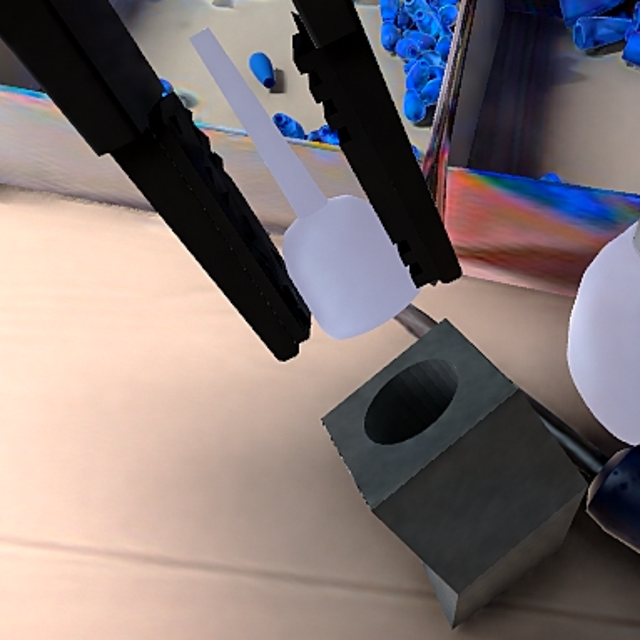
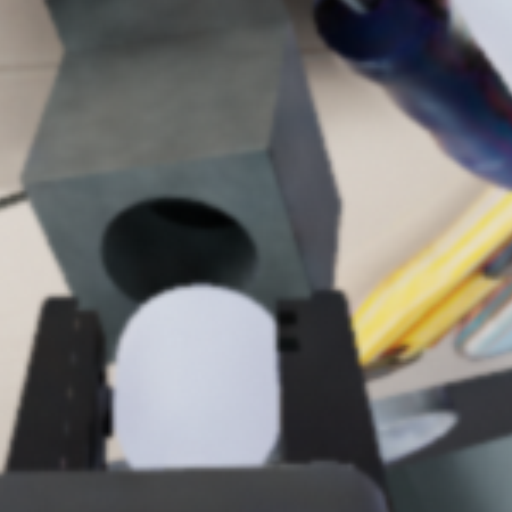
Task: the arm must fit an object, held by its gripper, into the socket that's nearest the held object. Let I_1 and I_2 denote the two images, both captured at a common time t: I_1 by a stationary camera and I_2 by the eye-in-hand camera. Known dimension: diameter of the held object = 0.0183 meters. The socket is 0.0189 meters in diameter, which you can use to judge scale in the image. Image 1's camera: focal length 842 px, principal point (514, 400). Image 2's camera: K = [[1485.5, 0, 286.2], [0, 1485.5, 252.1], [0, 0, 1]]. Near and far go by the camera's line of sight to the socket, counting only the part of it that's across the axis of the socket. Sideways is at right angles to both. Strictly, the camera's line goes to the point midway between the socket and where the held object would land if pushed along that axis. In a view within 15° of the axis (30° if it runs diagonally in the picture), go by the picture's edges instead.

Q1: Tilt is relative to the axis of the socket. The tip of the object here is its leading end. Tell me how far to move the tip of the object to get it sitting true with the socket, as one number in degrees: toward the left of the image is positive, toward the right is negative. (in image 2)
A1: -3°
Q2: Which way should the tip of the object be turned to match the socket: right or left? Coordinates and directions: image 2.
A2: Right
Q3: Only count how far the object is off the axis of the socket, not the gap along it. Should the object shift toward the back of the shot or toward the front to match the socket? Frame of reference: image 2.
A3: Toward the back
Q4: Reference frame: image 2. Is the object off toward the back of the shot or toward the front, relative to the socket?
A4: Toward the front
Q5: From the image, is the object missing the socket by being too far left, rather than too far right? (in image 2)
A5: No
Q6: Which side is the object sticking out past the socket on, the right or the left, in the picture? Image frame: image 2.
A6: right
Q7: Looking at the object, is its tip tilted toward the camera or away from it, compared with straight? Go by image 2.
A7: away
